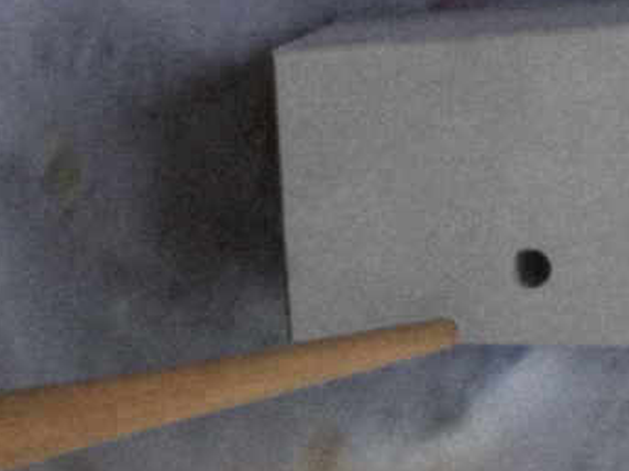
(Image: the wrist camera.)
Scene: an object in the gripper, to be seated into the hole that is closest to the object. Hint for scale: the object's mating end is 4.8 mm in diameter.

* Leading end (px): (446, 332)
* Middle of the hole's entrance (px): (530, 268)
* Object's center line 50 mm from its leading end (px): (307, 363)
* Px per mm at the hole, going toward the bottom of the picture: 6.5

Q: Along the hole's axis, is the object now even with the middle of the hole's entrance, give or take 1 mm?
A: No
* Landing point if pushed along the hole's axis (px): (512, 276)
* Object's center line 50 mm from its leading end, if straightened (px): (319, 440)

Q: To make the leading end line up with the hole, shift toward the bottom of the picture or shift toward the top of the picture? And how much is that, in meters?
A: Up, 0.0016 m

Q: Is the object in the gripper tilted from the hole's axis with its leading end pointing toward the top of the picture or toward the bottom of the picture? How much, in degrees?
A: Down, 10.4 degrees

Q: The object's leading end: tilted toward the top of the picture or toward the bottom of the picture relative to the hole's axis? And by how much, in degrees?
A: Down, 10.4 degrees

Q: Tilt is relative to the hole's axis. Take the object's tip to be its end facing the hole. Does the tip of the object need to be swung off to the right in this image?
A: No.

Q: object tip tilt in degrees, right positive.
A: 3.4
